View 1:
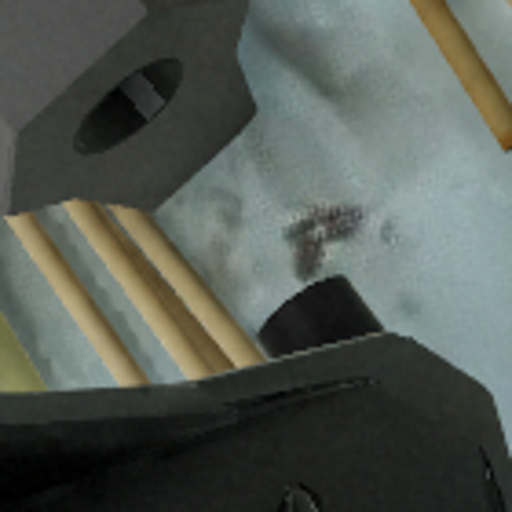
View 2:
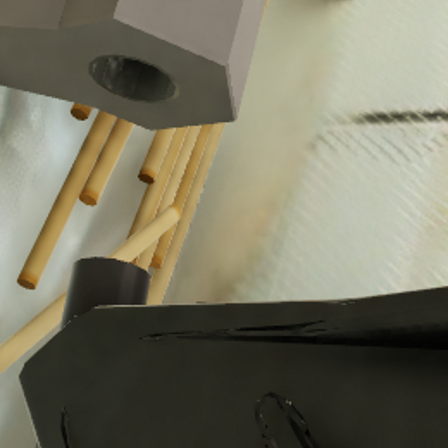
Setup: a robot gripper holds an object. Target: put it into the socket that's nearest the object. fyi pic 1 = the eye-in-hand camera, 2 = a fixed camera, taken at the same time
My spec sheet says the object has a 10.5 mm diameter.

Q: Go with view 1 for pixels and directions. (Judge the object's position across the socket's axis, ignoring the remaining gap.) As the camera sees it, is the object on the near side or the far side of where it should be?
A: the near side
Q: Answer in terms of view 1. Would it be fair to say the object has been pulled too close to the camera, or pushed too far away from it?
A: pulled
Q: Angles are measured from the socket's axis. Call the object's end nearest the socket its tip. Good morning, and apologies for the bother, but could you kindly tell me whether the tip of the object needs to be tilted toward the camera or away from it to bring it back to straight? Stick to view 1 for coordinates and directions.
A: Toward
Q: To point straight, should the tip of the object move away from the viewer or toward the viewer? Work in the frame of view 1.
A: toward
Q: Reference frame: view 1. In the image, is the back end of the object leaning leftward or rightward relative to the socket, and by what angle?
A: Leftward, 4°
